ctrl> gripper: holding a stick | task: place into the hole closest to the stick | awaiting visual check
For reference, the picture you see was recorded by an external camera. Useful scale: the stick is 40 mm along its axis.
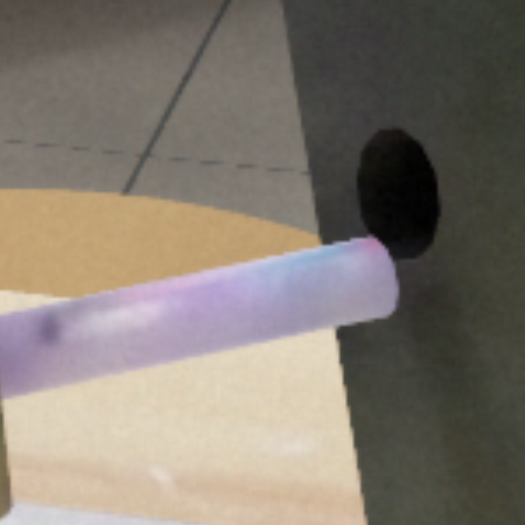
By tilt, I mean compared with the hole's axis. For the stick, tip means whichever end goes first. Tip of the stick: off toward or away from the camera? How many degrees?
Toward, 10°
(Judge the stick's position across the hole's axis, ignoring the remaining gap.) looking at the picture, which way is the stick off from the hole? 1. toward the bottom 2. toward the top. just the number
1
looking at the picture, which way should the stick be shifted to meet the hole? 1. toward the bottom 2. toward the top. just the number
2
